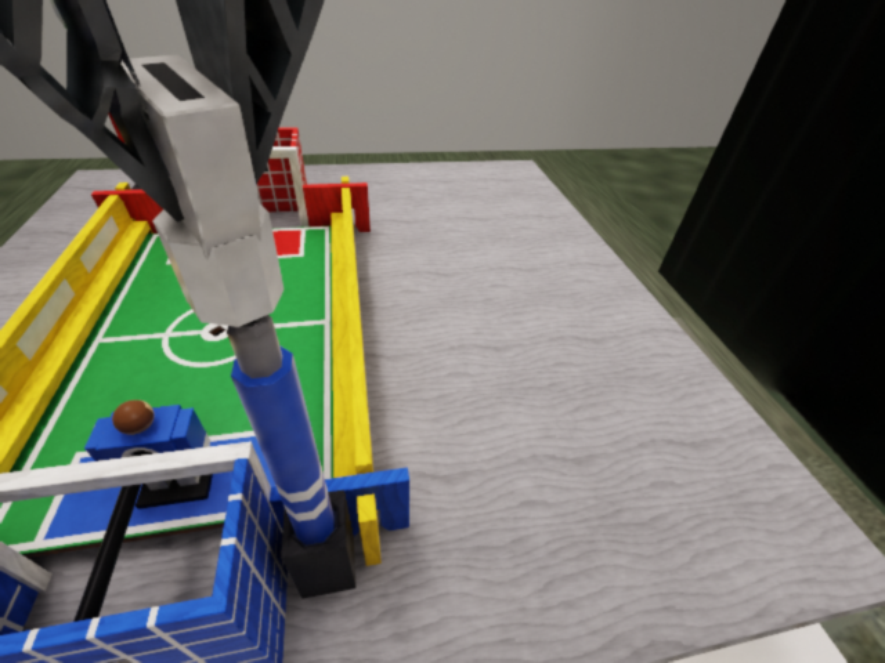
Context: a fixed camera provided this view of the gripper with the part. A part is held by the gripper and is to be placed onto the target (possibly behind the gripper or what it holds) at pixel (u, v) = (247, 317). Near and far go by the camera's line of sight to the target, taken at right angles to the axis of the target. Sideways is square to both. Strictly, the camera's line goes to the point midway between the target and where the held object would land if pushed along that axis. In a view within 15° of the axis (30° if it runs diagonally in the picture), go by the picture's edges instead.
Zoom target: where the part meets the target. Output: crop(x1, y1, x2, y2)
crop(140, 80, 400, 340)
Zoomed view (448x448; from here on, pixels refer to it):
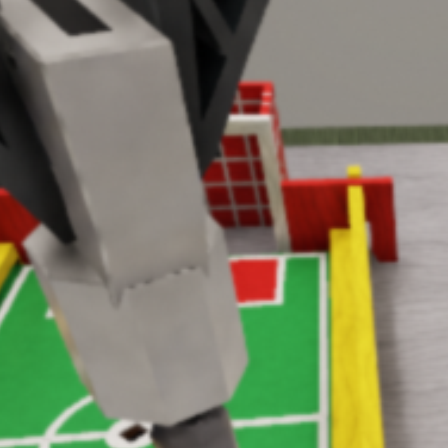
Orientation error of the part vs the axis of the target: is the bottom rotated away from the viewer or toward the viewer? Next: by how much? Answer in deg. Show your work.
Bottom at (168, 373)
30 mm back along its center line: (87, 106)
If it were straight, that would be at (75, 94)
The difference has a component of 11.7 px toward the viewer
At about 4.18 px/mm, that's 11.7 / 4.18 = 2.8 mm
Its top leans asin(2.8 / 30) = 5° that way, so its bottom points away from the viewer
=> Away, 5°
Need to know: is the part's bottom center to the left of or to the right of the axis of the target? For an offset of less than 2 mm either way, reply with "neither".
neither
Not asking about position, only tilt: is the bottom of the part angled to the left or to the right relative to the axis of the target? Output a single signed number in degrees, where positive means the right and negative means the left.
-1
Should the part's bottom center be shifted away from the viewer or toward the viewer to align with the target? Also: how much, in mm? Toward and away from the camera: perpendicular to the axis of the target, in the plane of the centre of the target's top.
Toward, 4.0 mm
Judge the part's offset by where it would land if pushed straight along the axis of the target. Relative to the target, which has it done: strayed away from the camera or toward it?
away
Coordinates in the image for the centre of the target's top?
(185, 409)
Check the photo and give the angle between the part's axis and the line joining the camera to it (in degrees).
49°
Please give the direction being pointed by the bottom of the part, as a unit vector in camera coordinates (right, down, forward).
[-0.12, 0.68, 0.72]
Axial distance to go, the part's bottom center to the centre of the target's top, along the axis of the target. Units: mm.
2.4 mm
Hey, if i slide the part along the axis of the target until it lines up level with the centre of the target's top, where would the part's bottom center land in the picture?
(173, 389)
